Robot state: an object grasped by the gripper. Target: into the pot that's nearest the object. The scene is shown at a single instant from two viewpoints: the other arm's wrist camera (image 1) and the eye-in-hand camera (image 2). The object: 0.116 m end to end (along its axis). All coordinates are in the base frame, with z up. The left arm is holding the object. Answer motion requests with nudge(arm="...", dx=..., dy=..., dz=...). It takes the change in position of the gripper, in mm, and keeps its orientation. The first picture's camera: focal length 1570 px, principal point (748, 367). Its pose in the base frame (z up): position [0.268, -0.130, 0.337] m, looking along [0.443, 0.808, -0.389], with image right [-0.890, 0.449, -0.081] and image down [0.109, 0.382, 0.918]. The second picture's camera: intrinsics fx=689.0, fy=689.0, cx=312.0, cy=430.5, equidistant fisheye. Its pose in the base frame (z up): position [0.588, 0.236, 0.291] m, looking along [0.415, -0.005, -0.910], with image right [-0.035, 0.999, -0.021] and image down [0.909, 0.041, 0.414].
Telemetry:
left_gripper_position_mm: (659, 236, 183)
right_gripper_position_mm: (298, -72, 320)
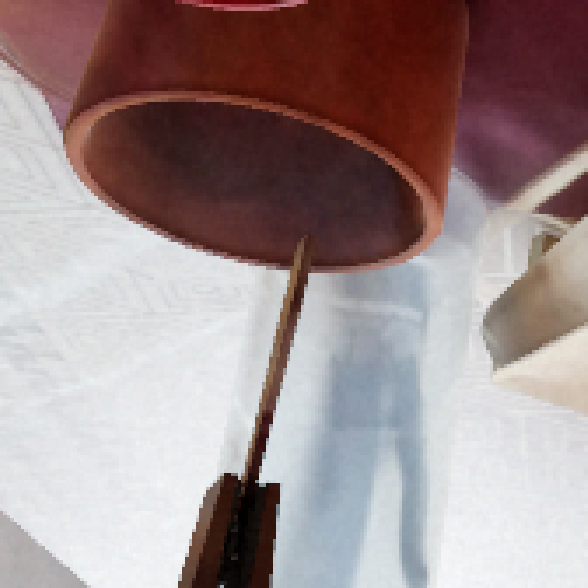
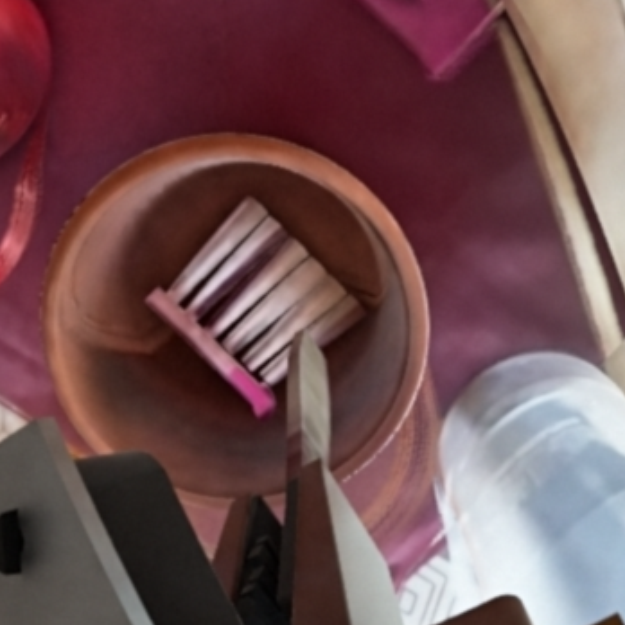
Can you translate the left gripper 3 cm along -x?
nudge(arm="left", dx=-30, dy=0, dz=0)
